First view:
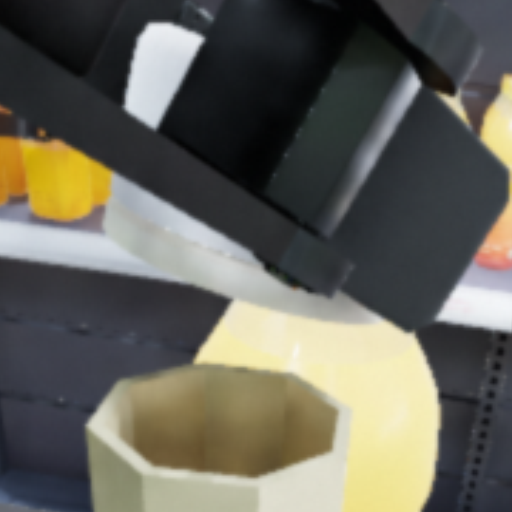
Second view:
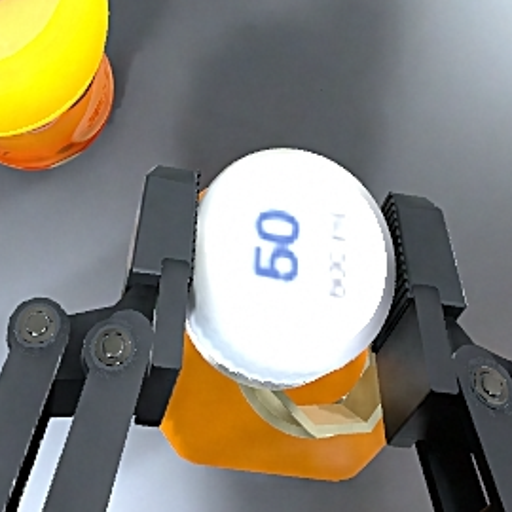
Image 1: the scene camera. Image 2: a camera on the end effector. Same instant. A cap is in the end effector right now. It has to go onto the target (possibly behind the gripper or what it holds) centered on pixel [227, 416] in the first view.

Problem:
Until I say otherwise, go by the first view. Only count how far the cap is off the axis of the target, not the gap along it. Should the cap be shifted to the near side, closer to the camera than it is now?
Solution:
Yes

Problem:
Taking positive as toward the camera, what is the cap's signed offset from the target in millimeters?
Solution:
-18 mm

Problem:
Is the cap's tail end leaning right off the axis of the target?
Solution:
Yes

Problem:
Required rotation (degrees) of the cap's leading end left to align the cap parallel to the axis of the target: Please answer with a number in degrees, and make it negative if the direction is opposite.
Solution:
-13

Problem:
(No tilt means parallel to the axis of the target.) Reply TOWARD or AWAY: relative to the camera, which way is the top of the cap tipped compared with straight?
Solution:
AWAY

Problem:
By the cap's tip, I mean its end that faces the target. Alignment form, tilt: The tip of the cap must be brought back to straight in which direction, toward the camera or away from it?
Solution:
The tip must be brought back 6° away from the camera.
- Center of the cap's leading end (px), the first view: (253, 270)
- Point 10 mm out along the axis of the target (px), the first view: (229, 322)
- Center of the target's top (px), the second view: (335, 351)
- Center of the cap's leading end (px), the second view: (268, 279)
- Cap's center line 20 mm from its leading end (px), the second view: (296, 249)
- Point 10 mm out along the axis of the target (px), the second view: (350, 359)
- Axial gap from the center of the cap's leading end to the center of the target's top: 9 mm
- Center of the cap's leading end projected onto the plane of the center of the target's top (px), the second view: (259, 277)
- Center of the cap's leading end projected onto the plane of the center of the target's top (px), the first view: (250, 347)

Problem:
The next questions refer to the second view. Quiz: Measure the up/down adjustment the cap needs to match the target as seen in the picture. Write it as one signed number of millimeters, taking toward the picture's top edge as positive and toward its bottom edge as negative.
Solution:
-12 mm

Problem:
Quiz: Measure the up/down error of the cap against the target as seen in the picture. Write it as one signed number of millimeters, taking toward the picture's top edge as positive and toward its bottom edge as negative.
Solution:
+12 mm
